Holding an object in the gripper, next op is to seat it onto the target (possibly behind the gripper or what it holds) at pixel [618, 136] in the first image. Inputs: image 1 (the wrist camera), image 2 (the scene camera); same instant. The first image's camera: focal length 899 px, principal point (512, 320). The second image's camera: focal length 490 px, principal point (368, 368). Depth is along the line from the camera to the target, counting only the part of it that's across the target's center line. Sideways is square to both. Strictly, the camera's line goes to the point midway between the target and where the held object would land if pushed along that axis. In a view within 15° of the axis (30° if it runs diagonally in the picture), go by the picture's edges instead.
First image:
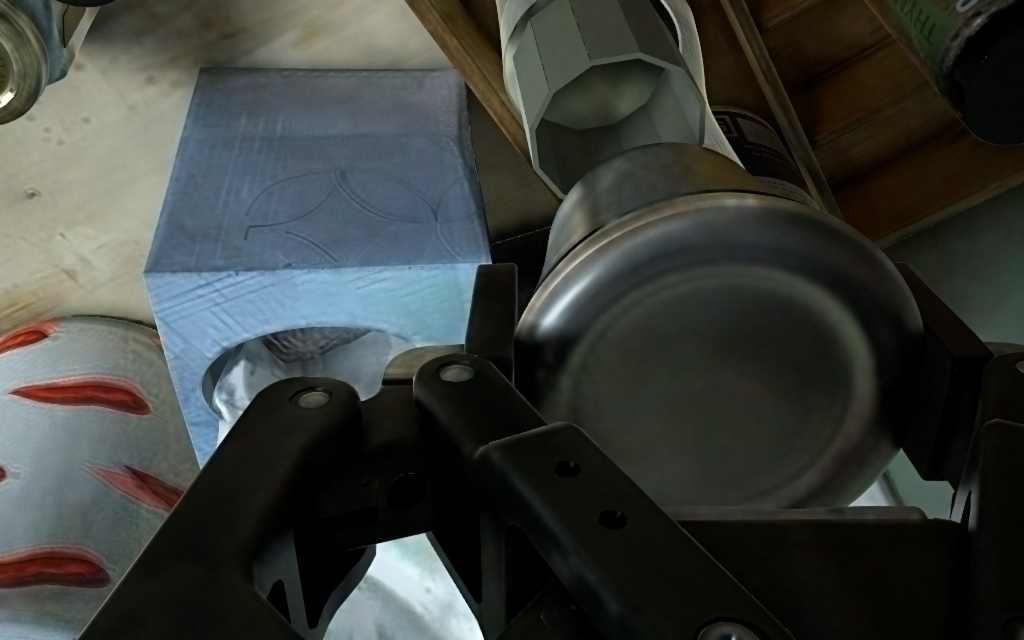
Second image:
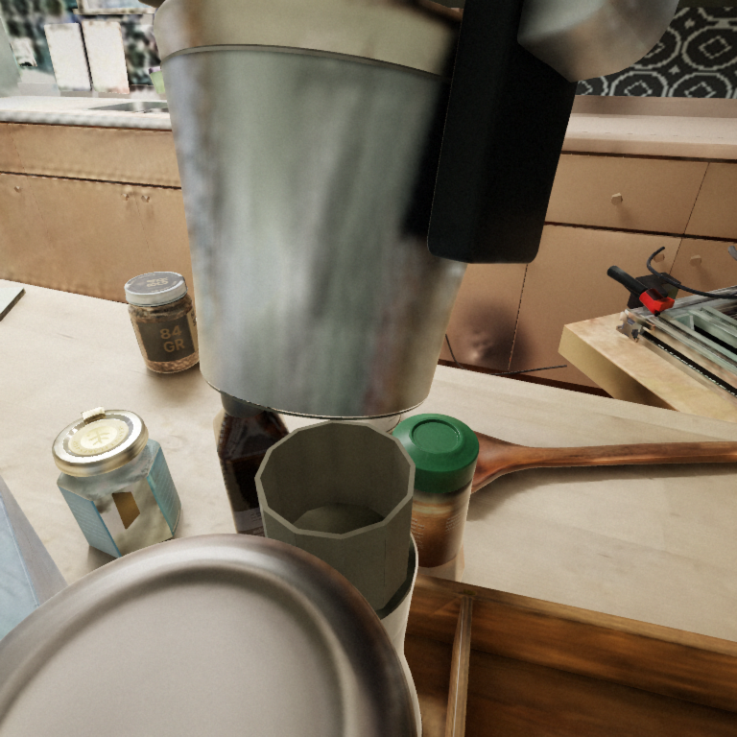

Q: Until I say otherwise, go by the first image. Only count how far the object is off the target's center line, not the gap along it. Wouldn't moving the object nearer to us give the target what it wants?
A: Yes

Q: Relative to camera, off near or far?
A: Far

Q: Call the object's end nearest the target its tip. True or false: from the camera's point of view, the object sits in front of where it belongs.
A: False

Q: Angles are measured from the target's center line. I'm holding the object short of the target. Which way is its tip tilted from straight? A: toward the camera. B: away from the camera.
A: B
